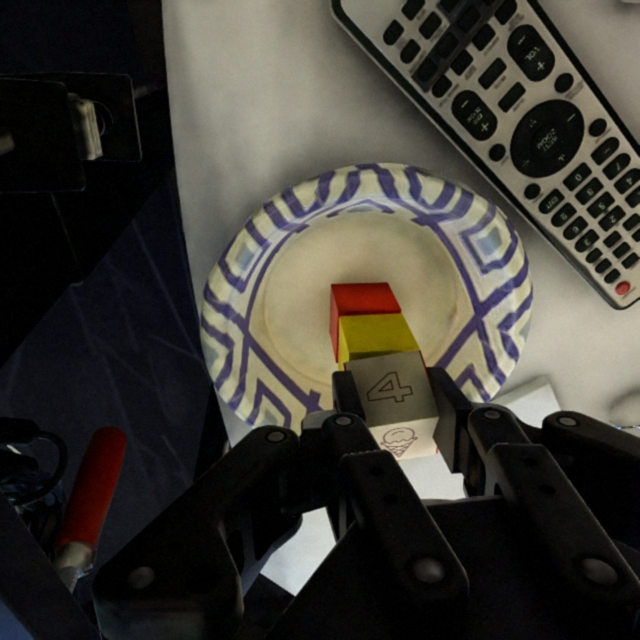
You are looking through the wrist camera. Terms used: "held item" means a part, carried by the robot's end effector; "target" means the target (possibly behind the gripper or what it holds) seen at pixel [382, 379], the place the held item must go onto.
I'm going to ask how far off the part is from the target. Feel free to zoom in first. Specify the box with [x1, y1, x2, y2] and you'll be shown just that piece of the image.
[280, 280, 460, 460]
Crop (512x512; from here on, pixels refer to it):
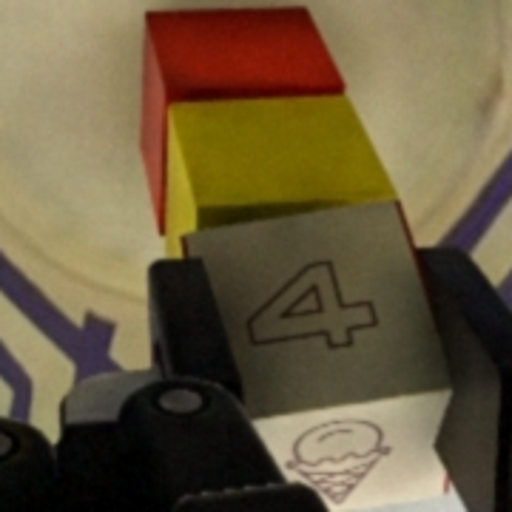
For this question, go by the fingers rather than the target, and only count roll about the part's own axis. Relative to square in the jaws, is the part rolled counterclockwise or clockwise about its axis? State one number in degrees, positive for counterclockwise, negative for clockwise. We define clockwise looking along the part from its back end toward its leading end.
8
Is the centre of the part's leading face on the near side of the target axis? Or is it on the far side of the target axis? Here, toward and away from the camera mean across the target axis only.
near side
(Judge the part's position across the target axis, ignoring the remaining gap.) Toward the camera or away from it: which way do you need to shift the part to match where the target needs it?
Away
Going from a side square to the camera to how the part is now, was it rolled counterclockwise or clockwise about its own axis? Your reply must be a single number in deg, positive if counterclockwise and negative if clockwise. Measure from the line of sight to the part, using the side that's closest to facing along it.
-5
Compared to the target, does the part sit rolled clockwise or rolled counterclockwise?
counterclockwise
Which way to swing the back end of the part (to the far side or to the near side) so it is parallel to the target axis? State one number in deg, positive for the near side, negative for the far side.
15
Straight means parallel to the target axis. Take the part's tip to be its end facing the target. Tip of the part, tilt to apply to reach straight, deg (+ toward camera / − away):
-15°
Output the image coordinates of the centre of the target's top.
[292, 283]
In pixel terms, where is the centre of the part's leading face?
[292, 275]
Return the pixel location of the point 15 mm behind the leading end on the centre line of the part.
[313, 367]
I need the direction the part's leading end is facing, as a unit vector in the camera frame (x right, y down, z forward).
[-0.10, -0.73, 0.68]
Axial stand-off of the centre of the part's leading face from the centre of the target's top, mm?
5.6 mm
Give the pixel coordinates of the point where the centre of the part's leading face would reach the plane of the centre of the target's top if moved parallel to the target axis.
[283, 251]
